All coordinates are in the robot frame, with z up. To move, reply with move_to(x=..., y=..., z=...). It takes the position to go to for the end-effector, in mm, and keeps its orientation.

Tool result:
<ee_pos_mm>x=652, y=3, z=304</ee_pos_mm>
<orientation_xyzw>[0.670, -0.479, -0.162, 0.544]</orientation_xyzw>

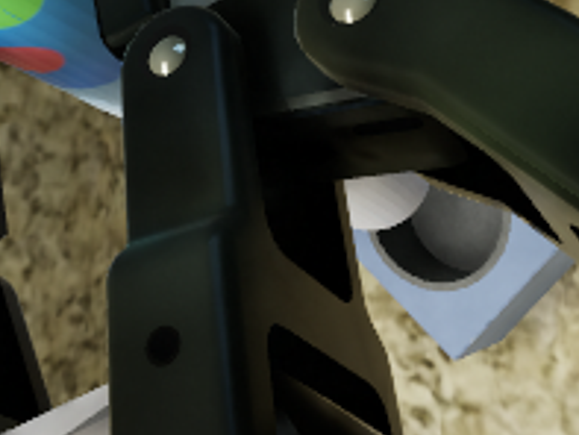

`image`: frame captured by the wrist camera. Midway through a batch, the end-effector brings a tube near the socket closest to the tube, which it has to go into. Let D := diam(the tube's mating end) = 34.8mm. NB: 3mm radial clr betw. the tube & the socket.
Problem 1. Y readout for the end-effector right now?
3 mm
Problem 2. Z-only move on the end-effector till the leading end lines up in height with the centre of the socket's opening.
move_to(x=652, y=3, z=294)
